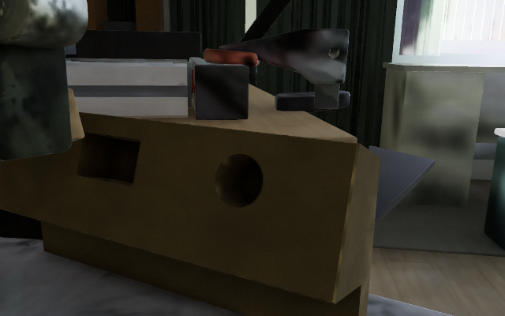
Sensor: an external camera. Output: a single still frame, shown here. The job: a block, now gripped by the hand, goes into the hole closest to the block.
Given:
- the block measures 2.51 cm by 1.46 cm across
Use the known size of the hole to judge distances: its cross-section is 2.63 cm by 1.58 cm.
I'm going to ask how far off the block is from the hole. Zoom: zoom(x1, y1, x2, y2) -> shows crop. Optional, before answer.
zoom(0, 60, 210, 270)
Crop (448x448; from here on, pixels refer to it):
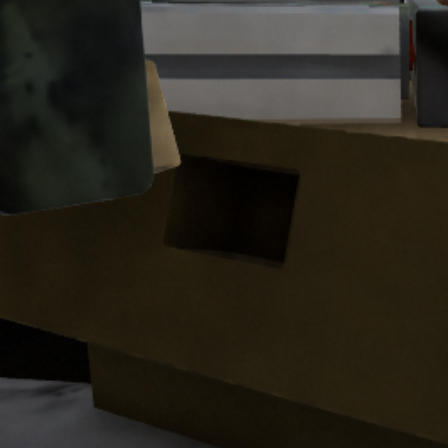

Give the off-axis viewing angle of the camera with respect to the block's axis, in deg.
51

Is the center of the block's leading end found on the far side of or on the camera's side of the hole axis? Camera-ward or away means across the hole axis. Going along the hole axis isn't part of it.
far side

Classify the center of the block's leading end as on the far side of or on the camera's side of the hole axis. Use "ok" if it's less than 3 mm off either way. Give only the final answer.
ok

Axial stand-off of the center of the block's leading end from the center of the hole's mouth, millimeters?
23.4 mm

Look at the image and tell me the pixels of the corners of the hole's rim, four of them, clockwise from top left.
(179, 152), (300, 169), (282, 269), (162, 245)

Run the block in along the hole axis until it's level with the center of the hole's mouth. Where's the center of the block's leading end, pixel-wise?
(230, 161)

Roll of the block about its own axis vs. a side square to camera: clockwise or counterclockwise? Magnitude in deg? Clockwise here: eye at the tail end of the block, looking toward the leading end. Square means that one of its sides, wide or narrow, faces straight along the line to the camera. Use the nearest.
11 degrees counterclockwise

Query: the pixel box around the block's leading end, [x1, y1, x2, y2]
[40, 59, 184, 204]

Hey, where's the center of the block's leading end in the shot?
(109, 135)

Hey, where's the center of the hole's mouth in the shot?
(228, 209)

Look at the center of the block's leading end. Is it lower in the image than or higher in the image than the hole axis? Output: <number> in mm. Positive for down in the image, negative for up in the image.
-7.6

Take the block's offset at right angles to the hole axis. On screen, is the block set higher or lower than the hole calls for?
higher

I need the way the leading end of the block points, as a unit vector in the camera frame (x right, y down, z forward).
[0.44, -0.13, 0.89]

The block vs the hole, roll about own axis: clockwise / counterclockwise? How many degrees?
20 degrees counterclockwise

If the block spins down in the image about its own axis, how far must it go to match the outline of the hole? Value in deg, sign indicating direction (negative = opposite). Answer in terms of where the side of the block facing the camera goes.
20

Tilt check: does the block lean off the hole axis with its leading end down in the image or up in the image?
up

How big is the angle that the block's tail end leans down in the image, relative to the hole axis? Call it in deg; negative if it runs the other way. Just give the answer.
14
